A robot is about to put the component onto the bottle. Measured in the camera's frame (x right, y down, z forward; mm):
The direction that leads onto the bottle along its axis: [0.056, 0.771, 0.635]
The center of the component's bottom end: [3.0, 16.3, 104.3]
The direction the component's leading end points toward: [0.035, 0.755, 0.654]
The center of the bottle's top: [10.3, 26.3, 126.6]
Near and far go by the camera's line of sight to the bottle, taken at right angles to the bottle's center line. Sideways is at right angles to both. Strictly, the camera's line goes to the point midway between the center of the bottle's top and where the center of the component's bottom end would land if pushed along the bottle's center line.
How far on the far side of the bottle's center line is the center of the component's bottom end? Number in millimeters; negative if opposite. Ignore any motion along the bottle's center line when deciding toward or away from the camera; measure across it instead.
-11.0
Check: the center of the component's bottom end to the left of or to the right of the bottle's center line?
Left
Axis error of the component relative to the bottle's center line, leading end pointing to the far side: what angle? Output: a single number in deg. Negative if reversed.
1.4
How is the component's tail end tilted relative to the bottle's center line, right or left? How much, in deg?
Right, 1.2°
